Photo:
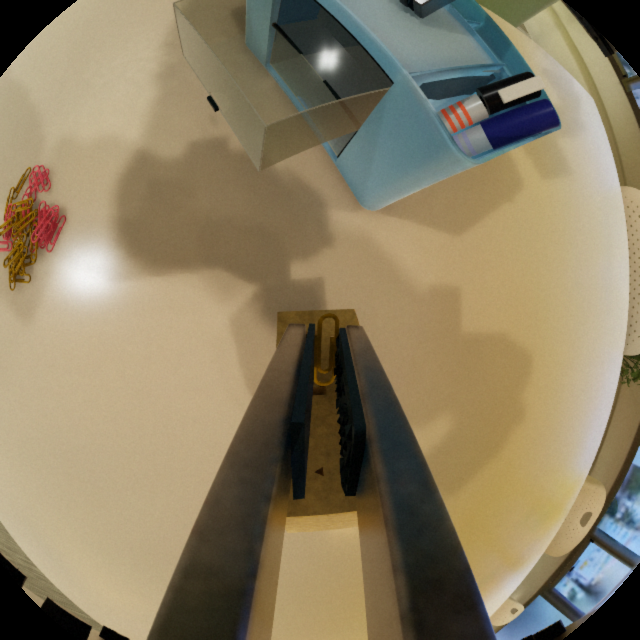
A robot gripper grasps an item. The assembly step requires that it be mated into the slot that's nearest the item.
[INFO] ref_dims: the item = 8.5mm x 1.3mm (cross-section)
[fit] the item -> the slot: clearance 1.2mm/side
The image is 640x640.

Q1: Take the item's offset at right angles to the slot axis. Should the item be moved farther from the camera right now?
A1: No
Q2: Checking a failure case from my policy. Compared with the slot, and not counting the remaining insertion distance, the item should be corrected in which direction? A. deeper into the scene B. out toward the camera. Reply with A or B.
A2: B
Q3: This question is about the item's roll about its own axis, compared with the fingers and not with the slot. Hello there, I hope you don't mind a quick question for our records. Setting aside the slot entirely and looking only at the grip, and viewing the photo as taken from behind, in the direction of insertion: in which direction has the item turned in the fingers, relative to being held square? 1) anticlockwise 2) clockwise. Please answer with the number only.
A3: 1
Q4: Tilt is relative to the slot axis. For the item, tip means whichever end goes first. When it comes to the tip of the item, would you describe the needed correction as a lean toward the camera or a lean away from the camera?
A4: Away
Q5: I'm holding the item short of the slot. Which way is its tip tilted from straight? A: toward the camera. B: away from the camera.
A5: A
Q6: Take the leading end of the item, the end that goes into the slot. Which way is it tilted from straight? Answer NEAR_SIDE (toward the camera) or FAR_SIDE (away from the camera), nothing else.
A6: NEAR_SIDE
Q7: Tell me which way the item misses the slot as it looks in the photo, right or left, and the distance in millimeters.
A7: Right, 4.3 millimeters
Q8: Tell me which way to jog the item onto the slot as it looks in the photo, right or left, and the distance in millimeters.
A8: Left, 4.3 millimeters
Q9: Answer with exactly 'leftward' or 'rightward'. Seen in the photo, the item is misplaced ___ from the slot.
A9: rightward
